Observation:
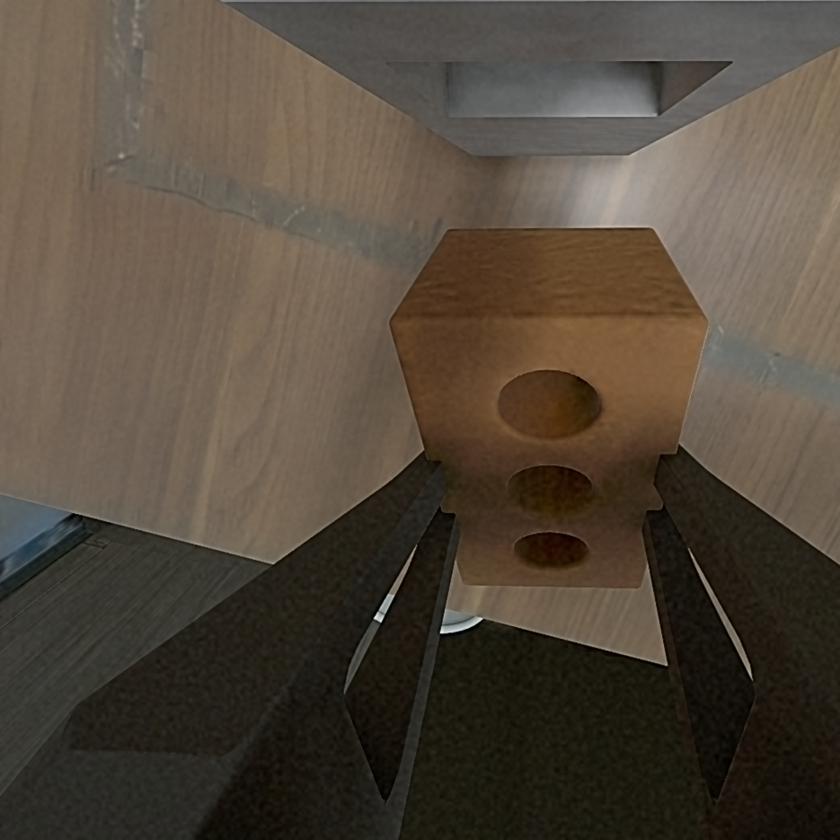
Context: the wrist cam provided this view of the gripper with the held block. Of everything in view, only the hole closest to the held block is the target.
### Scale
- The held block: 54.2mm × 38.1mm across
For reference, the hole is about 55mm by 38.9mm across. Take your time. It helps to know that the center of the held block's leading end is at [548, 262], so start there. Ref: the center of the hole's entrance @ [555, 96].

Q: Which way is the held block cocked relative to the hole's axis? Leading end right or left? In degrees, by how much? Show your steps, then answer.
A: Leading end at [548, 262]
50 mm back along its center line: [550, 420]
If it were straight, that would be at [548, 472]
The difference has a component of 1.2 px right
At about 3.9 px/mm, that's 1.2 / 3.9 = 0.3 mm
Its back end leans asin(0.3 / 50) = 0° that way
Answer: 0 deg
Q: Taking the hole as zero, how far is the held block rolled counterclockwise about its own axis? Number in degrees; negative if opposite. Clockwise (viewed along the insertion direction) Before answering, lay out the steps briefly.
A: Across its leading end, its midline runs from [421, 262] to [678, 262]
Matched to the hole, that would run from [420, 264] to [676, 260]
So it's rolled about 2° counterclockwise
Answer: 2
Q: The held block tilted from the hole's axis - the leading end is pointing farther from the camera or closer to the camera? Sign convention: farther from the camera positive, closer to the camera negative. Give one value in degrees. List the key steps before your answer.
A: Leading end at [548, 262]
50 mm back along its center line: [550, 420]
If it were straight, that would be at [548, 472]
The difference has a component of 42.0 px farther from the camera
At about 2.59 px/mm, that's 42.0 / 2.59 = 16.2 mm
Its back end leans asin(16.2 / 50) = 19° that way, so its leading end points closer to the camera
Answer: -19
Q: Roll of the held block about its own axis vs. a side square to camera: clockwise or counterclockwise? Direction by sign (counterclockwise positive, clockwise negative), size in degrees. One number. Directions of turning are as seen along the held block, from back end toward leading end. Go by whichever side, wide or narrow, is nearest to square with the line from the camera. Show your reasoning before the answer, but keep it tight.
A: Across its leading end, its midline runs from [421, 262] to [678, 262]
Square to the camera, that would run from [420, 264] to [677, 260]
So it's rolled about 1° counterclockwise
Answer: 1
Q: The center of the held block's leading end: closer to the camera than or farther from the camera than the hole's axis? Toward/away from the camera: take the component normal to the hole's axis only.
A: Closer
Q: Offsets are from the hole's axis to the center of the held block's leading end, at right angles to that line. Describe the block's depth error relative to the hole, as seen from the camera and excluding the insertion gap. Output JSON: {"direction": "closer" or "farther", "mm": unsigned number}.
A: {"direction": "closer", "mm": 5.6}
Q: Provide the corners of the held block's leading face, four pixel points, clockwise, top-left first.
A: [444, 227], [655, 226], [712, 318], [384, 318]
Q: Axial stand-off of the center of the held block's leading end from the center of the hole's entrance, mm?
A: 34.3 mm
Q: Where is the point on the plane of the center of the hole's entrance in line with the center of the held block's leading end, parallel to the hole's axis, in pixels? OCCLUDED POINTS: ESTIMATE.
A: [548, 88]
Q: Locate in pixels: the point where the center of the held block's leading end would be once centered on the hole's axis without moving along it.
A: [555, 258]
